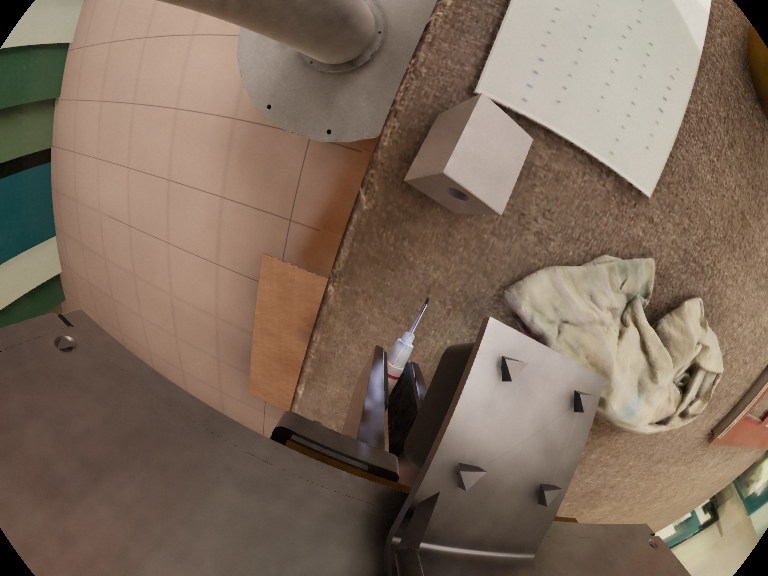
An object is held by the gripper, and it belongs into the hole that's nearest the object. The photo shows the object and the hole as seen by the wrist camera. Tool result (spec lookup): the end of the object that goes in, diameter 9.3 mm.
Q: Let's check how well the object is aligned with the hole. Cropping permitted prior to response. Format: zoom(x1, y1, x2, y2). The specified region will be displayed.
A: zoom(340, 160, 610, 430)
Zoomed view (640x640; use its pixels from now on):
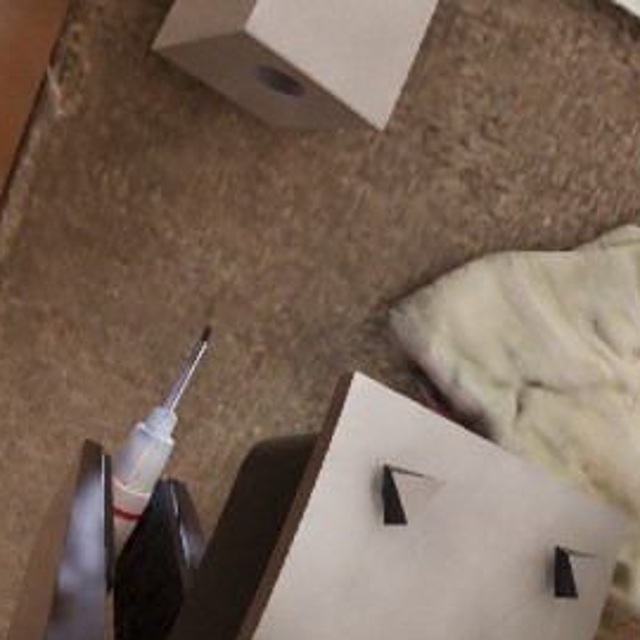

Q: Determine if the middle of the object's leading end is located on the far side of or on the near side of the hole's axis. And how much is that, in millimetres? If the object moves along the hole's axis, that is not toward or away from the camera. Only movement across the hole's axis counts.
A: Far side, 5.7 mm

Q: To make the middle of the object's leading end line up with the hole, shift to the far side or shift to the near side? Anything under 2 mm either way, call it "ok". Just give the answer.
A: Near side

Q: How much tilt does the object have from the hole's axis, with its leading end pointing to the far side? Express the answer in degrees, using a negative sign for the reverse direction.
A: 0
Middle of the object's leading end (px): (210, 326)
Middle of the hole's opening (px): (277, 80)
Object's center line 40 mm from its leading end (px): (119, 499)
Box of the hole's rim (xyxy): [248, 63, 305, 96]
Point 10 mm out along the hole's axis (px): (256, 124)
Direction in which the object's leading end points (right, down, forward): [0.45, -0.89, -0.06]
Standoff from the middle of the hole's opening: 49.2 mm
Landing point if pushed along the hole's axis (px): (316, 108)
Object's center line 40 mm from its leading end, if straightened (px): (120, 500)
